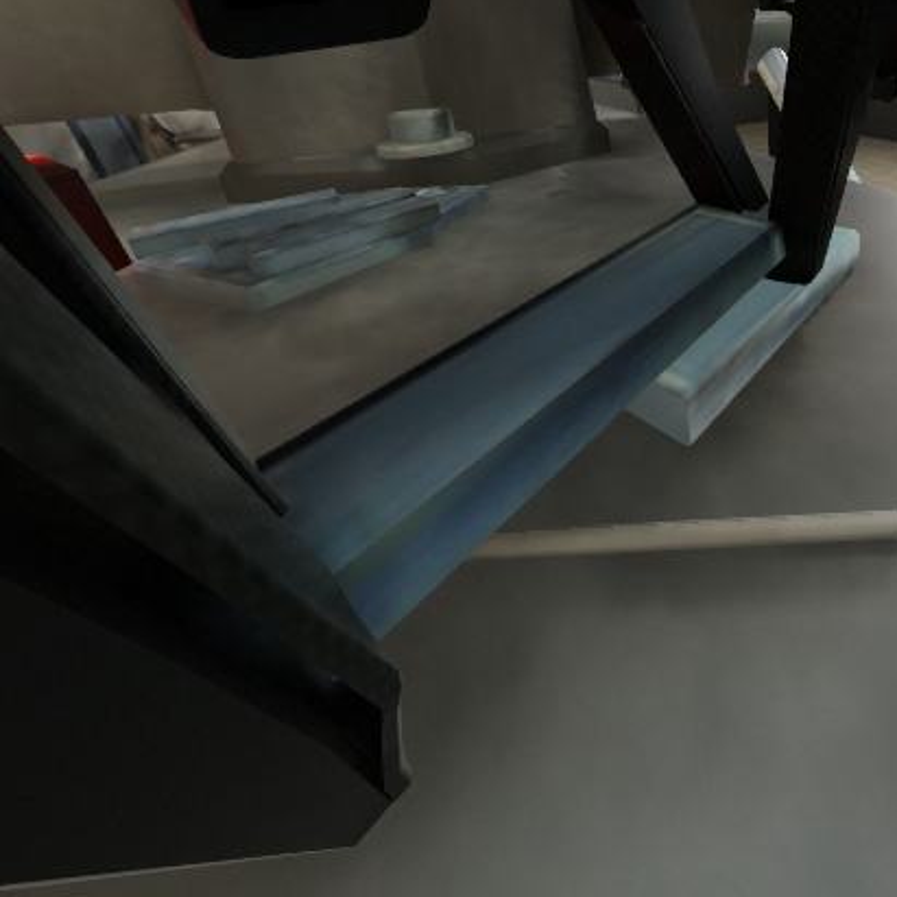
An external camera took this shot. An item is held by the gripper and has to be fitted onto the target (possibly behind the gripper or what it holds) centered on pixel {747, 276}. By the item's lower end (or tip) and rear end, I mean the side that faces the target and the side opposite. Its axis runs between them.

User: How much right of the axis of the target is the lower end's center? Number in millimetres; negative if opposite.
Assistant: -21.6

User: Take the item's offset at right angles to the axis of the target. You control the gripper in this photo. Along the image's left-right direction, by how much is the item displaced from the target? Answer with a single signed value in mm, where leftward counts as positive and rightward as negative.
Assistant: +21.6 mm

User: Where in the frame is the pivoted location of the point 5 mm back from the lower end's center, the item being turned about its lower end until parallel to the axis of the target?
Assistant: (599, 314)

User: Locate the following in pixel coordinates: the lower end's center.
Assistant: (603, 349)

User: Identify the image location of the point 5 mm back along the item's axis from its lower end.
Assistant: (596, 316)

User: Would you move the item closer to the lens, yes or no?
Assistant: No

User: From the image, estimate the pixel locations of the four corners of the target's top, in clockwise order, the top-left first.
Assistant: (576, 344), (776, 214), (861, 231), (687, 402)

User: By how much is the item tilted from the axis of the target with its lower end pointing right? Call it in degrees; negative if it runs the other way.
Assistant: +3

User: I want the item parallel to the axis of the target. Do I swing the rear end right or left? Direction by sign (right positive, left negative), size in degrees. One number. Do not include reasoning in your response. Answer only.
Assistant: +3

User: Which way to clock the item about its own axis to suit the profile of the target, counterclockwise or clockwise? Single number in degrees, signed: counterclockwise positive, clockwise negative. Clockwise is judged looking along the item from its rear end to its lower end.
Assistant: +1

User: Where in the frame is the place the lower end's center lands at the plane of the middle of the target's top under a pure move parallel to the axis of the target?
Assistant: (607, 373)

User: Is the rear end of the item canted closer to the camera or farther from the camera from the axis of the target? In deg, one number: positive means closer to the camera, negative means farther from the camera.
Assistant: +3

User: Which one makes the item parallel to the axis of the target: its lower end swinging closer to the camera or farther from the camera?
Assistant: closer

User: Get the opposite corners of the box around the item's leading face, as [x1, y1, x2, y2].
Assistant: [264, 233, 789, 687]

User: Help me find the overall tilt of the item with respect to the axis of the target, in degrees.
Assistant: 4
